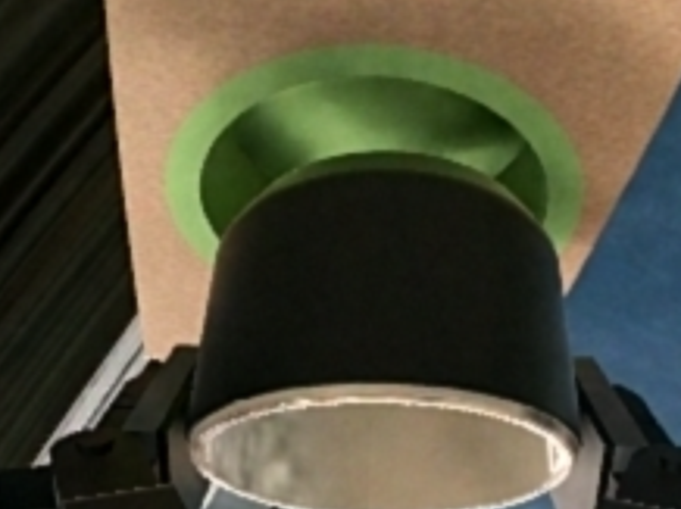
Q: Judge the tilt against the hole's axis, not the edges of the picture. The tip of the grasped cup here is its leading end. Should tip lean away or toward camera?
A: away
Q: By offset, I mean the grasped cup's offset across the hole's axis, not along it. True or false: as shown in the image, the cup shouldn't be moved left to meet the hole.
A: False
